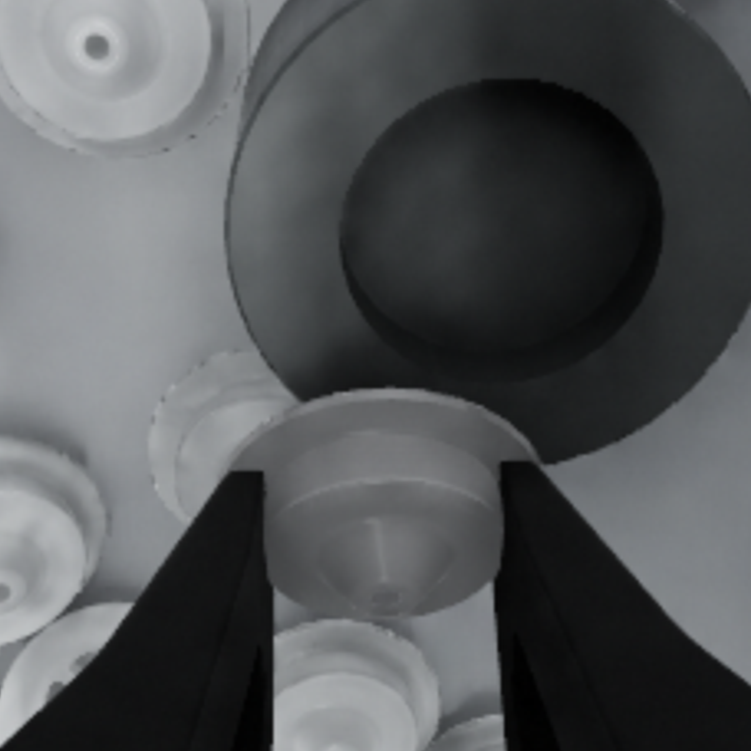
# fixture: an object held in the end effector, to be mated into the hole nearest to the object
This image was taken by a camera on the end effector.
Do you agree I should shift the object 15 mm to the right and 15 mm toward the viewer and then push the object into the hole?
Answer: No. Tilt the object's back end 4° to the right and 21° toward the viewer, pivoting on its leading end. Then make that move, and push it straight in.
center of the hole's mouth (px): (502,238)
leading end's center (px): (380,485)
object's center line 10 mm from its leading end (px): (385,583)
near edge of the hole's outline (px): (477,80)
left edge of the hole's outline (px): (342,269)
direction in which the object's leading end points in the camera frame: [-0.06, -0.74, 0.67]
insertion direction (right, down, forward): [-0.07, -0.44, 0.90]
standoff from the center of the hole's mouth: 13 mm
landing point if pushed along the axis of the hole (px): (375,415)
